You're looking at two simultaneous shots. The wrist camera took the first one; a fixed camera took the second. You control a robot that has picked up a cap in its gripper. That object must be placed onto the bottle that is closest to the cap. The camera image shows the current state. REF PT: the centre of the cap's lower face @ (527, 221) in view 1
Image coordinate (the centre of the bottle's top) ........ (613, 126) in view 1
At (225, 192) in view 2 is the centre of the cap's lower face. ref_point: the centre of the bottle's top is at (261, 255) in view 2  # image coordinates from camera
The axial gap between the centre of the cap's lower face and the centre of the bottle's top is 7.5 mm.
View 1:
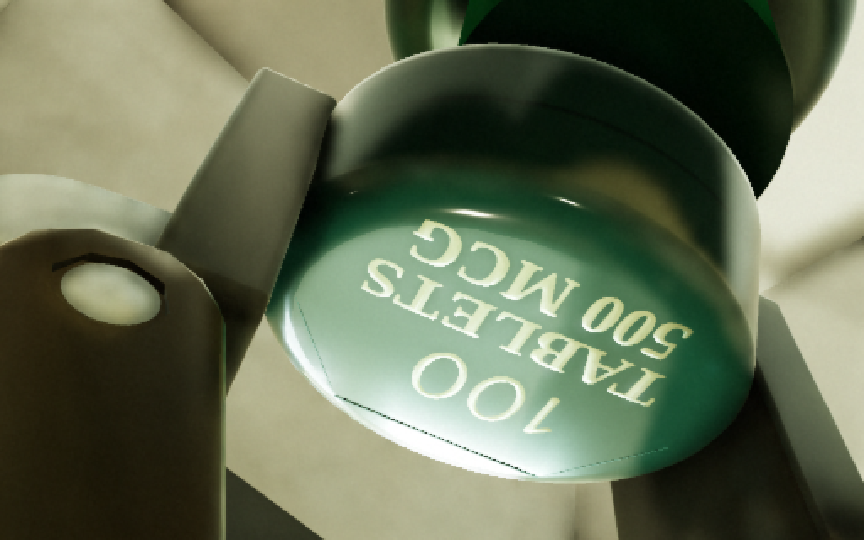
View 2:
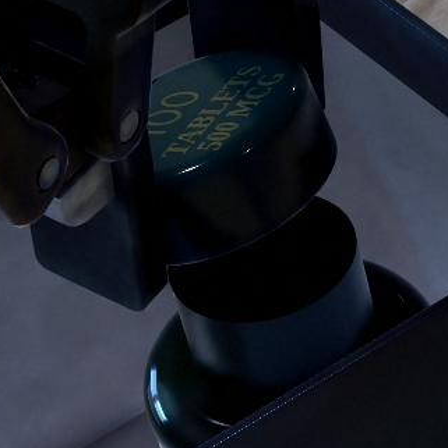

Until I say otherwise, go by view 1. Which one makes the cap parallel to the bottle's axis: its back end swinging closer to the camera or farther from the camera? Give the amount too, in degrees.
13° closer

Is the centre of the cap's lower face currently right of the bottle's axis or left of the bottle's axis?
Left

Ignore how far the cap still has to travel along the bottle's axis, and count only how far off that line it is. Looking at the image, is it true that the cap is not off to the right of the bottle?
Yes

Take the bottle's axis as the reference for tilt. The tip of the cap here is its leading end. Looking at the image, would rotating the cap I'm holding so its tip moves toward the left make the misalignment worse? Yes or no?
No

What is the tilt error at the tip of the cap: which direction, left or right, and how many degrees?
Right, 8°

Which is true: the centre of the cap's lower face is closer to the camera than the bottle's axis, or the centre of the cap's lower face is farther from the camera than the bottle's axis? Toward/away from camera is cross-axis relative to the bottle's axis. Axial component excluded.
Farther

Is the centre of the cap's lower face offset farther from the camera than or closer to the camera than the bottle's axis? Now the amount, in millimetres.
6 mm farther

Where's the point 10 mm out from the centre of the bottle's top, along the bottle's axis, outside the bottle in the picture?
(614, 186)

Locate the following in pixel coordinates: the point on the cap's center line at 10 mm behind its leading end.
(503, 309)

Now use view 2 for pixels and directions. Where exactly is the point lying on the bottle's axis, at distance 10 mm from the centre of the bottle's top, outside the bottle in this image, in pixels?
(249, 208)

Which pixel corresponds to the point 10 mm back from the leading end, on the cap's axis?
(200, 142)

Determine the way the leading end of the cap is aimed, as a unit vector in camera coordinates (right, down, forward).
[0.39, 0.78, 0.48]

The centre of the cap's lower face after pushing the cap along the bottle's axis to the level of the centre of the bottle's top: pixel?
(235, 227)

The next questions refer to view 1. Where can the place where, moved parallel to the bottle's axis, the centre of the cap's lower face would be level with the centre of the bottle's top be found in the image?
(532, 176)
